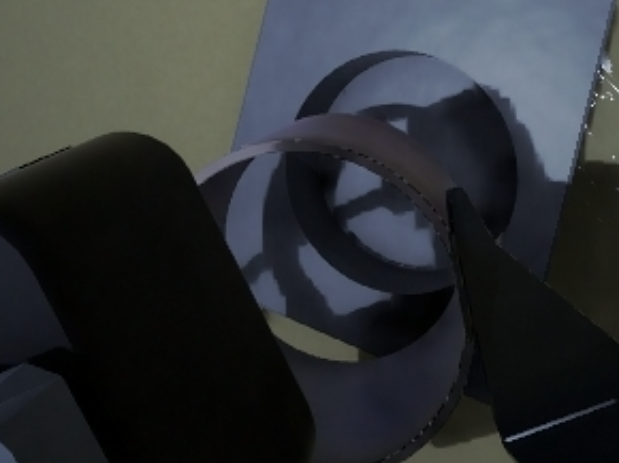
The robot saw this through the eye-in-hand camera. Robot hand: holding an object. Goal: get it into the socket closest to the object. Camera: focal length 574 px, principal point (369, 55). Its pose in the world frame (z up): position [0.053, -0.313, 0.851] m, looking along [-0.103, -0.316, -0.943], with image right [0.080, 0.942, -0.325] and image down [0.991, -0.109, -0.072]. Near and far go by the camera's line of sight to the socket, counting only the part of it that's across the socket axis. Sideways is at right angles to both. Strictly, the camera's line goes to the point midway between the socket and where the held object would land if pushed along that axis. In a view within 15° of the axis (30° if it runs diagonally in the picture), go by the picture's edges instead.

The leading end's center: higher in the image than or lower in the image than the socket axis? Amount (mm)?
lower, 12.4 mm
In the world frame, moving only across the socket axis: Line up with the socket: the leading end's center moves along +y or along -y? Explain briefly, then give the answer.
Move toward the bottom of the picture ≈ -12.4 mm, along [0.91, 0.41, 0.00]
Move to the far side ≈ -20.8 mm, along [0.41, -0.91, 0.00]
y: -12.4 × 0.41 + -20.8 × -0.91 = 13.8 mm
So: +y
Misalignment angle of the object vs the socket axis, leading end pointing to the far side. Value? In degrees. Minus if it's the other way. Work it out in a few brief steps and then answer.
Leading end at (340, 241)
30 mm back along its center line: (317, 281)
If it were straight, that would be at (298, 268)
The difference has a component of 10.2 px to the near side
At about 3.37 px/mm, that's 10.2 / 3.37 = 3.0 mm
Its tail end leans asin(3.0 / 30) = 6° that way, so its leading end points to the far side
So: +6
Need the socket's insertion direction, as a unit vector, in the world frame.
[0.00, 0.00, -1.00]
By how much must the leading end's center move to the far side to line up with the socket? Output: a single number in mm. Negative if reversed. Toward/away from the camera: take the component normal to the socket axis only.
-20.8
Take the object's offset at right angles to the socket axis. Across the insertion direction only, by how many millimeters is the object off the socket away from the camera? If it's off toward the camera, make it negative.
+20.8 mm
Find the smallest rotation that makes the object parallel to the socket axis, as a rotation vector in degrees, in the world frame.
[9, -7, 0]
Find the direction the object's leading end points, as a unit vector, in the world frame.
[-0.12, -0.16, -0.98]
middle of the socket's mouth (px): (393, 170)
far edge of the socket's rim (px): (297, 222)
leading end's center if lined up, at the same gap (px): (377, 176)
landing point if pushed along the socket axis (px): (360, 229)
